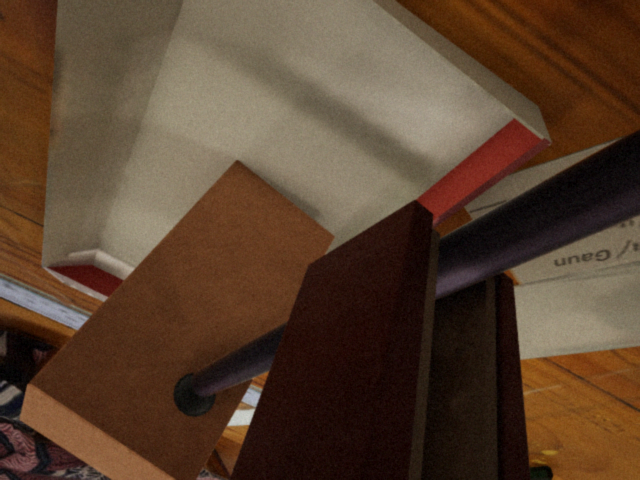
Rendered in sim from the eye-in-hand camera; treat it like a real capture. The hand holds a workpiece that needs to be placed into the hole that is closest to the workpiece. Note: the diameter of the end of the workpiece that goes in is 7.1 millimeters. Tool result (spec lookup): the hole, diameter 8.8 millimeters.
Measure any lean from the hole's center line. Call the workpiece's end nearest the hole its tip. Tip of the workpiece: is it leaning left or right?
Left.

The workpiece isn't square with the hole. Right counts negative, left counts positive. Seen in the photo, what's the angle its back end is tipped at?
-8°

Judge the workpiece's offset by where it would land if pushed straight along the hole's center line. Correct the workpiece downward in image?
Yes

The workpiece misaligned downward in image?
No
